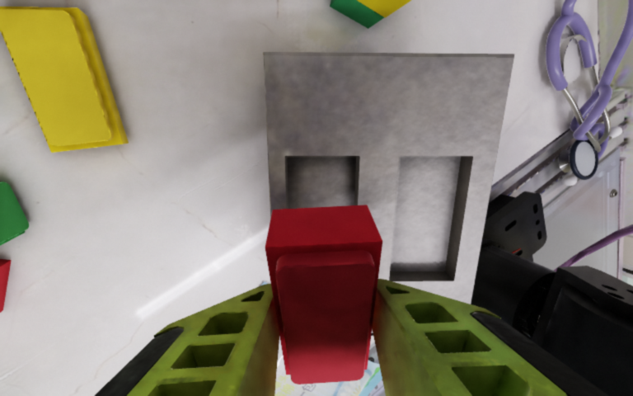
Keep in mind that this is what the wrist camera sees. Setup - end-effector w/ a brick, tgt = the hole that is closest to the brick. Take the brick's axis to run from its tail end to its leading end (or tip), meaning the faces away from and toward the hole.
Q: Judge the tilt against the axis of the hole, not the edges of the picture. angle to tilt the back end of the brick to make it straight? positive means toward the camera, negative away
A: +15°
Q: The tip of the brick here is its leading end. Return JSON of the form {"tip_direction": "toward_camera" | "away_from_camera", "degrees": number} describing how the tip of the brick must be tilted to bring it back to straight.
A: {"tip_direction": "away_from_camera", "degrees": 15}
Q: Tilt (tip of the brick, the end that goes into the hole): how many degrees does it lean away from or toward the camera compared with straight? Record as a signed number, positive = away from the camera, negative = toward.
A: -15°
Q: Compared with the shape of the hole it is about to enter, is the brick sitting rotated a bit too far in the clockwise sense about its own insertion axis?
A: No
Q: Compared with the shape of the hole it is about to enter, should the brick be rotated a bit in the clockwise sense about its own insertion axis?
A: Yes
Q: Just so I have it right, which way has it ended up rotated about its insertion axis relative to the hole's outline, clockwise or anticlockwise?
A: Anticlockwise
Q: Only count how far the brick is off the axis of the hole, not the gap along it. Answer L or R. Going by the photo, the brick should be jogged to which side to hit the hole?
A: R
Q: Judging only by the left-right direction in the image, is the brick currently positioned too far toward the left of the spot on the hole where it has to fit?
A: Yes
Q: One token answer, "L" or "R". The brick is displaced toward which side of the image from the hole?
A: L
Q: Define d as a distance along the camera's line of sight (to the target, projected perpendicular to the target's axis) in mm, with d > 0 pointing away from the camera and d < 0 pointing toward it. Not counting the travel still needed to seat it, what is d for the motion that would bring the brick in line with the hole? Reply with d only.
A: -10
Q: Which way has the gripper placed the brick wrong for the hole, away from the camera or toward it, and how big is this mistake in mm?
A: Away from the camera, 10 mm.
